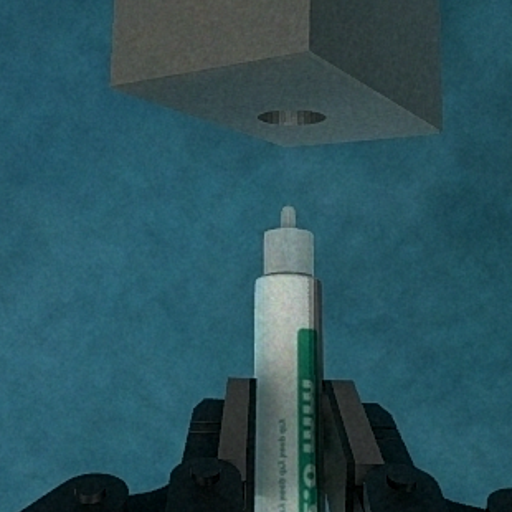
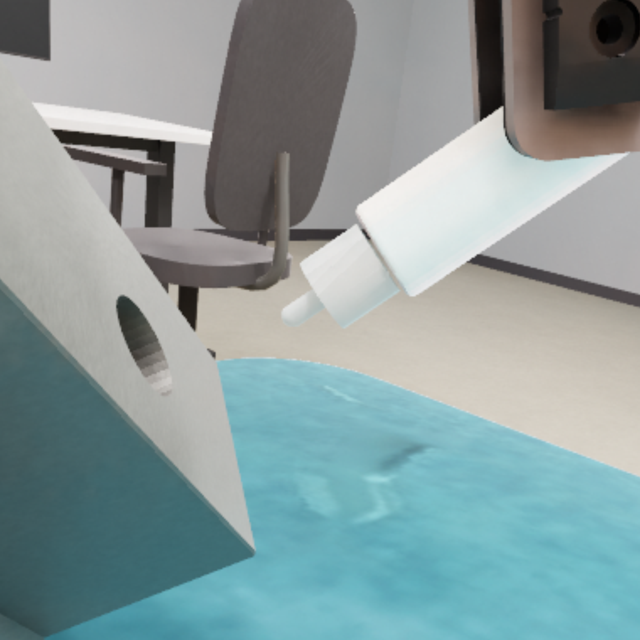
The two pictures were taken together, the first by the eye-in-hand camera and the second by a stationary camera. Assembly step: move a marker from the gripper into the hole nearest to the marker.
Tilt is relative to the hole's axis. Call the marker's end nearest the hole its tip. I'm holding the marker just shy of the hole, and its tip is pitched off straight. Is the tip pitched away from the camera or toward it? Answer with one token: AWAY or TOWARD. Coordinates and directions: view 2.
AWAY

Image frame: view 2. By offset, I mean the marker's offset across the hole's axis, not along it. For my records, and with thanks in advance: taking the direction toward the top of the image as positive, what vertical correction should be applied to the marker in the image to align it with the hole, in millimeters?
+4.7 mm

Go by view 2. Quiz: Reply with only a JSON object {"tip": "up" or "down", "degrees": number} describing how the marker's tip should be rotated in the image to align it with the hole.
{"tip": "up", "degrees": 11}

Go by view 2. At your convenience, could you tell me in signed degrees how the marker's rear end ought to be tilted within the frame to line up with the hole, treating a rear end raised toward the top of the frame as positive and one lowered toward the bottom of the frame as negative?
-11°

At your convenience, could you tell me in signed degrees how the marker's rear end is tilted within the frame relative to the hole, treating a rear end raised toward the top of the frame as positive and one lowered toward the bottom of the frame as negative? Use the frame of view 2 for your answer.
+11°
